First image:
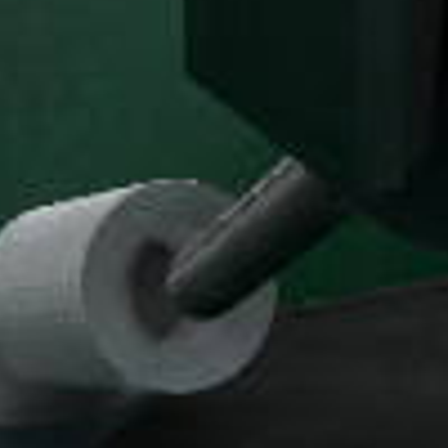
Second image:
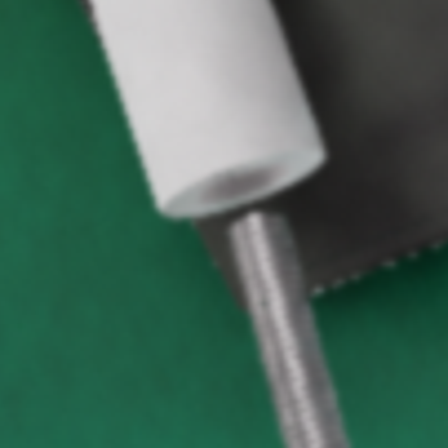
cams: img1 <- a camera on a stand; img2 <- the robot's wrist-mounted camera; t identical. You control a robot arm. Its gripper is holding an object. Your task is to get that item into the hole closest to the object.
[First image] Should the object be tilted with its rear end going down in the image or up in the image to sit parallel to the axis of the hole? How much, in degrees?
15° down

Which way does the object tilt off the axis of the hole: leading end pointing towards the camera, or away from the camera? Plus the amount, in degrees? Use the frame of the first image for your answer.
2° away

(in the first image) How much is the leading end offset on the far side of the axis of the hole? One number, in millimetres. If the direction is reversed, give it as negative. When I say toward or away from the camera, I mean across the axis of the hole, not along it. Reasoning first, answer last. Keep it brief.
The first image: leading end at [202, 284], hole at [179, 286]
The second image: leading end at [258, 226], hole at [243, 184]
Let g be the gap along the axis, d the offset away from the first image's camera, and s the offset downward in the first image
s ≈ 0.0 mm
In the first image it looks 2.4 mm out along the axis: 0.4 g + 0.92 d = 2.4
In the second image it looks 6.0 mm out along the axis: 0.97 g - 0.05 d + 0.22 s = 6.0
Solving: g = 6.2 mm, d = -0.1 mm
Answer: -0.1
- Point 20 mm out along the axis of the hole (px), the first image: [259, 278]
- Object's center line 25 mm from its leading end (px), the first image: [294, 207]
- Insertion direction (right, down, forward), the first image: [-0.24, -0.05, 0.97]
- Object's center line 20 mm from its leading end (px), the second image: [294, 363]
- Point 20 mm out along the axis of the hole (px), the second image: [293, 323]
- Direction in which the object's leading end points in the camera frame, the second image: [-0.30, -0.87, 0.39]
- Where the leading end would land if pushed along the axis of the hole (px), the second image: [243, 184]
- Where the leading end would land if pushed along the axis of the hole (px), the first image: [179, 286]
